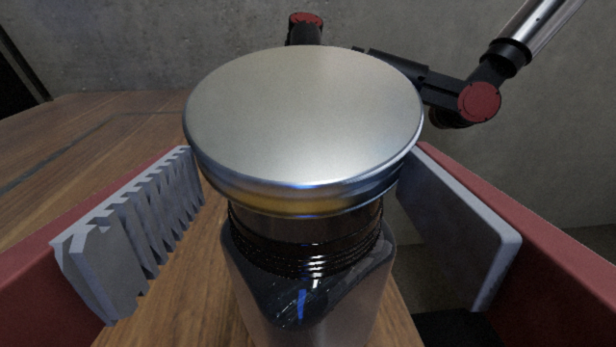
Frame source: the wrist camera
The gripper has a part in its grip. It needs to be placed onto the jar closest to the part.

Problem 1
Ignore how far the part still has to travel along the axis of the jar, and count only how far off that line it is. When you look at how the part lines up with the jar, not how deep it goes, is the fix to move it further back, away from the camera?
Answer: Yes

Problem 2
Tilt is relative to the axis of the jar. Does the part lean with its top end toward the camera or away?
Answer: toward
